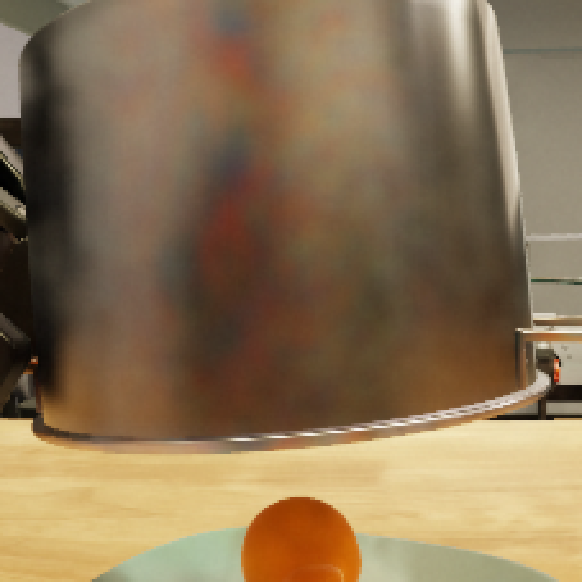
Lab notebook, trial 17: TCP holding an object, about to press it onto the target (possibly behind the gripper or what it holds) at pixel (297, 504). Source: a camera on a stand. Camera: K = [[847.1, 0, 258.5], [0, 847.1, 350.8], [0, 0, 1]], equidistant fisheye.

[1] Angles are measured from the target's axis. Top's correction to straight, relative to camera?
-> 3° toward the camera.

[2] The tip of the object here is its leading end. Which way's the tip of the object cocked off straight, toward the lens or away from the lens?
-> Toward

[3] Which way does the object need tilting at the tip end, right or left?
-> Left

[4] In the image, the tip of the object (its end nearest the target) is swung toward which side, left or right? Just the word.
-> right
